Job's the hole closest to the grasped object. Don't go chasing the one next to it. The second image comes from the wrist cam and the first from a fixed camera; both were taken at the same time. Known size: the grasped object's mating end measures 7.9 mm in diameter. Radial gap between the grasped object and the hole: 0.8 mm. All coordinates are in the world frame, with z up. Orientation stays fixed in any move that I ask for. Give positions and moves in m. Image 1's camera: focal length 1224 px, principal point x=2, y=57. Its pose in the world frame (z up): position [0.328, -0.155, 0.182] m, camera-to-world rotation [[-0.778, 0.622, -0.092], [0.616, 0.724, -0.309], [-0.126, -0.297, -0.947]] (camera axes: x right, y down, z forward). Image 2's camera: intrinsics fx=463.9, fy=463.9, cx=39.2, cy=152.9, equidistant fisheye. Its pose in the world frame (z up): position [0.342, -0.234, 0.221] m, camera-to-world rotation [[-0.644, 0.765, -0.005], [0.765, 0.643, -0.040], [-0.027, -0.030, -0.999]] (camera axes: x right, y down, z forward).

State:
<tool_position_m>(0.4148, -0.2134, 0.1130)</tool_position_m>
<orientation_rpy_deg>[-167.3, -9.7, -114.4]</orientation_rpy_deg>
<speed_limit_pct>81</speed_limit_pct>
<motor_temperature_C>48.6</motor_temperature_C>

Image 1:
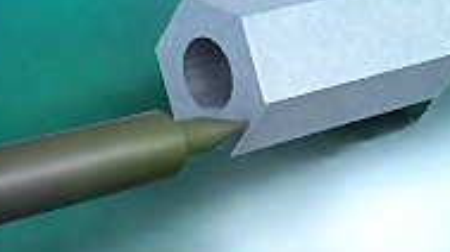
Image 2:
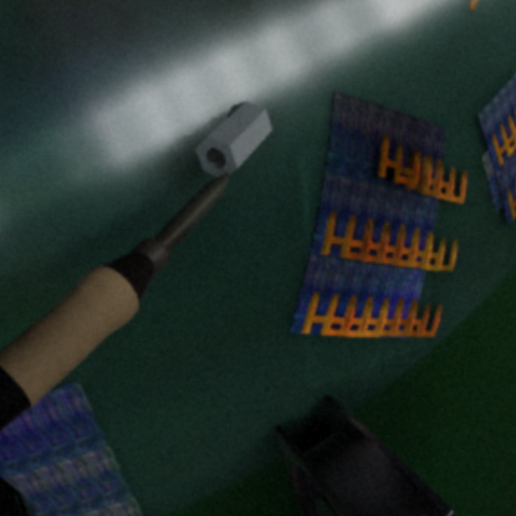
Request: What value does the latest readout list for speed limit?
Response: 81%

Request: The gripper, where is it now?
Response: (0.4148, -0.2134, 0.1130)

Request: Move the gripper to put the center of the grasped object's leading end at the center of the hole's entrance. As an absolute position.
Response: (0.4127, -0.2212, 0.1098)
